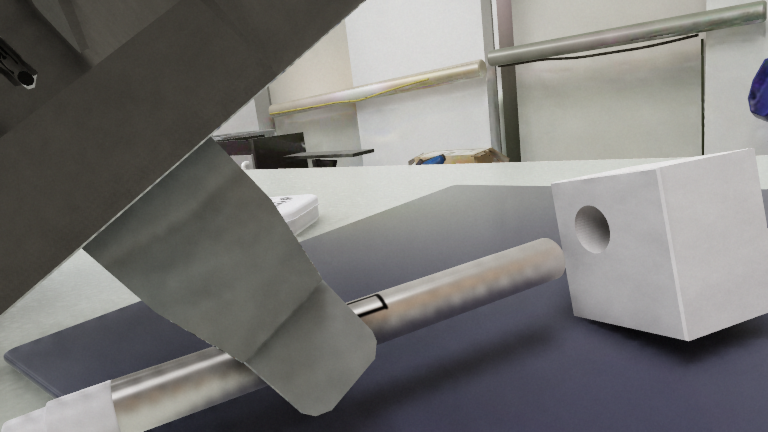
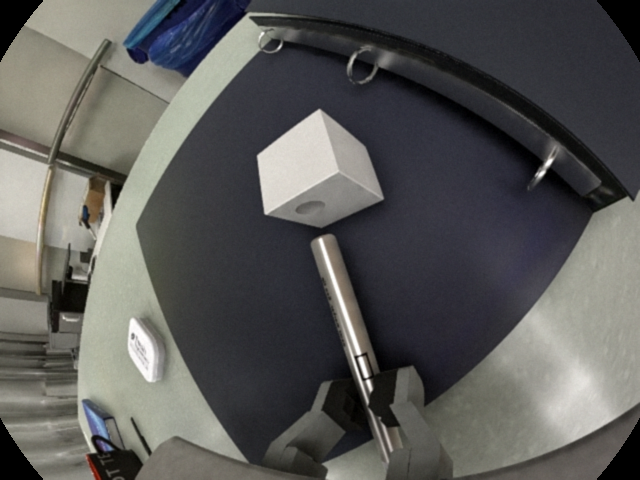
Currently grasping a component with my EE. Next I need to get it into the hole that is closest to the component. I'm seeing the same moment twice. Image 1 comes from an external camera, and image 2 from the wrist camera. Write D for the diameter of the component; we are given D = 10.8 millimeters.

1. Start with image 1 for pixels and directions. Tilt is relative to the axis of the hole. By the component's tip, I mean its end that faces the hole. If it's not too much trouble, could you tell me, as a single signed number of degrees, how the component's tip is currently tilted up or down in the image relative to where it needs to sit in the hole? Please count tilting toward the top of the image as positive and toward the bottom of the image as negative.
+3.7°

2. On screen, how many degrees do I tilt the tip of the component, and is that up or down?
3.7°, down

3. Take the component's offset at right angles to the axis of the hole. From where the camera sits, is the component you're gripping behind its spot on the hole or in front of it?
Behind

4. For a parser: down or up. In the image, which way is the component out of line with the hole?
down

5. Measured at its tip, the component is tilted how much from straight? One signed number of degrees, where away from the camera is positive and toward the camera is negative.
+3.6°
